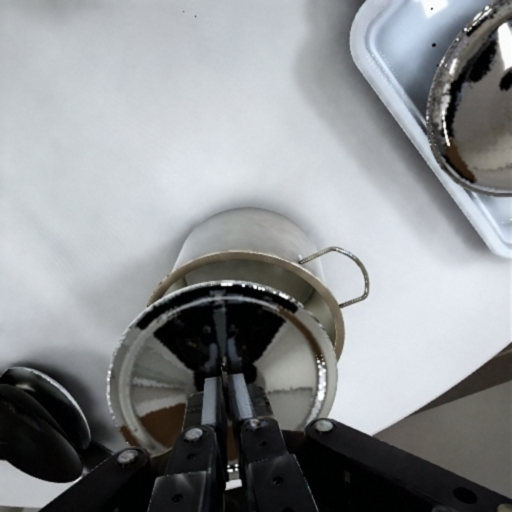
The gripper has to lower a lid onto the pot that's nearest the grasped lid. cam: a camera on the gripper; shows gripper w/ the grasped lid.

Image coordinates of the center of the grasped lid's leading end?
x=226, y=386
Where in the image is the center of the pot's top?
x=243, y=340
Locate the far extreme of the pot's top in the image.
x=235, y=409
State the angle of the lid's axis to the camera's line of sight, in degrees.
35
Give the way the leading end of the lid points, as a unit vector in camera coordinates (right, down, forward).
[-0.12, -0.28, 0.95]
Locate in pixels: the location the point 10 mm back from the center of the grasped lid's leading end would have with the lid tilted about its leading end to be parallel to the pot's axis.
x=223, y=405
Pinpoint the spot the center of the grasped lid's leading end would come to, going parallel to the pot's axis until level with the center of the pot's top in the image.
x=230, y=349
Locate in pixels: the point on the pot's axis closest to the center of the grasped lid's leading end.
x=240, y=376
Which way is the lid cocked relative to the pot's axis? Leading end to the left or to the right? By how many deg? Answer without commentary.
7° left
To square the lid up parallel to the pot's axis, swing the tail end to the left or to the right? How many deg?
7° left
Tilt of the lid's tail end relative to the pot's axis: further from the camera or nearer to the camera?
Nearer
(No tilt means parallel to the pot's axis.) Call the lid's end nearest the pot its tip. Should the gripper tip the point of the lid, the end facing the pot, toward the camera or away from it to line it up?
Toward the camera
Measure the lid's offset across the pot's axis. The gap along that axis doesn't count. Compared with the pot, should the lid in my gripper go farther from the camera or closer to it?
It should go closer to the camera.
